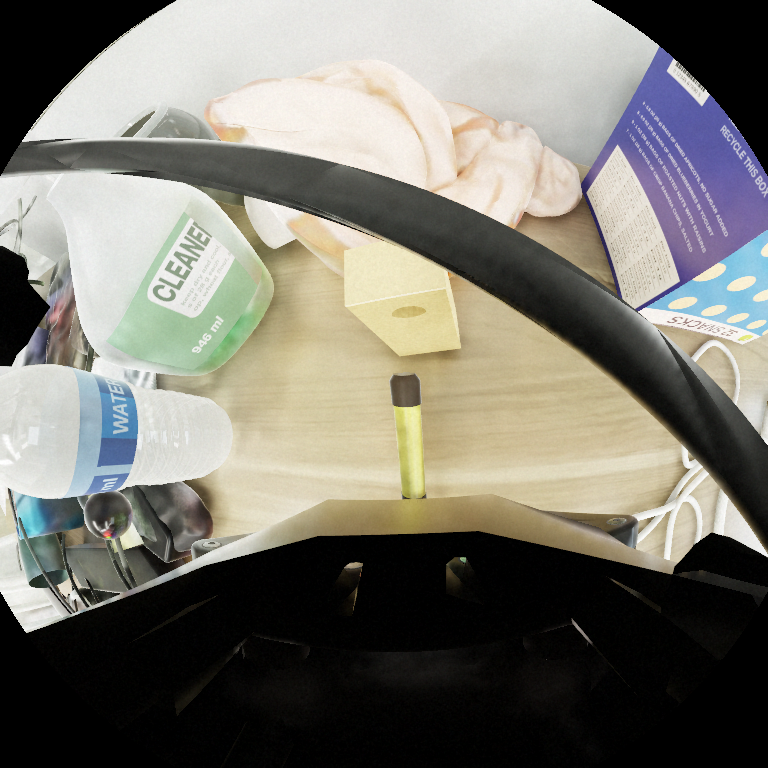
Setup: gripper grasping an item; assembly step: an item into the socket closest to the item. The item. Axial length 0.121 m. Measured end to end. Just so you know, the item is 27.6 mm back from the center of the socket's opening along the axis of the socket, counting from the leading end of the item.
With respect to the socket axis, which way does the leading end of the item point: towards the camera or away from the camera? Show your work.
If it were straight, the item would be seen about 78° from end-on
It's seen about 101° from end-on
Its rear end leans 101 - 78 = 23° away from the camera, so its leading end points towards the camera
=> towards

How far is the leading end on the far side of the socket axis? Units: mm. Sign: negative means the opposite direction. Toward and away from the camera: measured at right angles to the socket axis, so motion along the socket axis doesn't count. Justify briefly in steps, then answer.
Leading end at (403, 374), socket at (408, 312)
Gap along the axis ≈ 27.6 mm
Pushed straight in, it lands at (399, 315)
Its miss has a component of 2.3 px away from the camera
Scale that way ≈ 0.86 px/mm
Offset = 2.3 / 0.86 = 2.7 mm
=> 2.7
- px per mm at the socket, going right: 2.2
